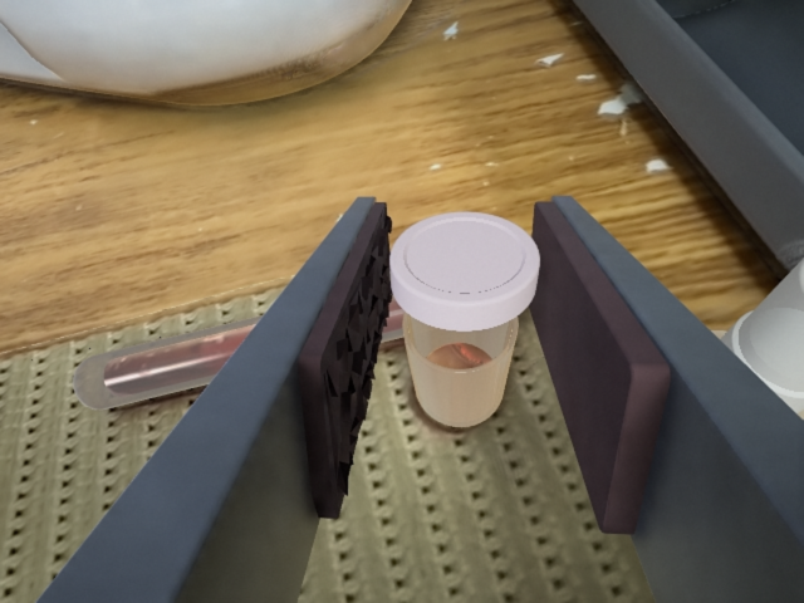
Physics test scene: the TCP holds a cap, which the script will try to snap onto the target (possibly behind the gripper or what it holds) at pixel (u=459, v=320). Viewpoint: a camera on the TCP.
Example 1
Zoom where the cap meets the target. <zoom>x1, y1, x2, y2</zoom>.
<zoom>370, 170, 600, 400</zoom>
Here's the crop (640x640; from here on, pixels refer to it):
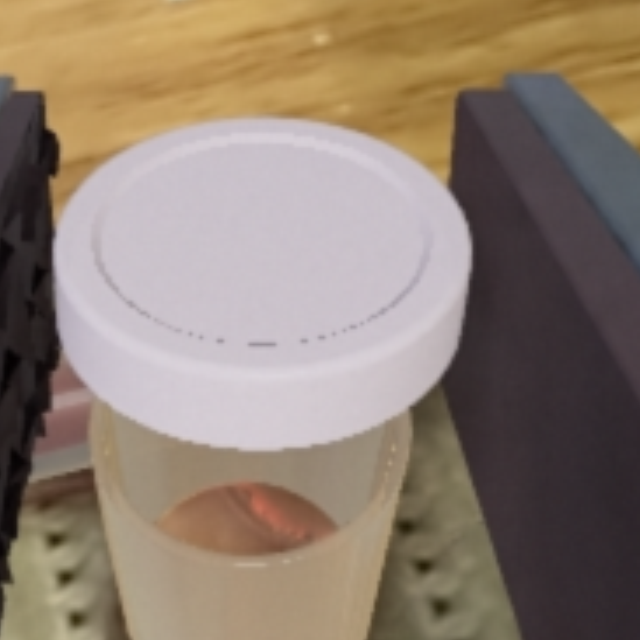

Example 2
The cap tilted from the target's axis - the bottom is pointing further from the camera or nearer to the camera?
nearer

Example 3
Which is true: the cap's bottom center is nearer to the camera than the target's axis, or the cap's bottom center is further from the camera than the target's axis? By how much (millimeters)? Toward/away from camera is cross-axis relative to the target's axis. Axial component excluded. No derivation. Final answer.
0 mm

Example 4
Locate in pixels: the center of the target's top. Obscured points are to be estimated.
[248, 419]

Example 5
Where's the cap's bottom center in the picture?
[256, 306]

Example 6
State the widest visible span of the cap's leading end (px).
404 px

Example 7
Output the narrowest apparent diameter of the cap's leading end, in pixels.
266 px

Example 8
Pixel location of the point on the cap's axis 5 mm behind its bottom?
[258, 239]

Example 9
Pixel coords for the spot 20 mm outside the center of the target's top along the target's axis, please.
[252, 235]

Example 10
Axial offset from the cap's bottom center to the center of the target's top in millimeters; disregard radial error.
13 mm

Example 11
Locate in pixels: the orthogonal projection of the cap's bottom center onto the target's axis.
[251, 308]

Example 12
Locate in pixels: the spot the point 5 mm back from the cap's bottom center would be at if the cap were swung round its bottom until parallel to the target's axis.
[258, 255]

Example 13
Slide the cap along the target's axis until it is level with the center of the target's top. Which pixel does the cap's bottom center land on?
[253, 417]
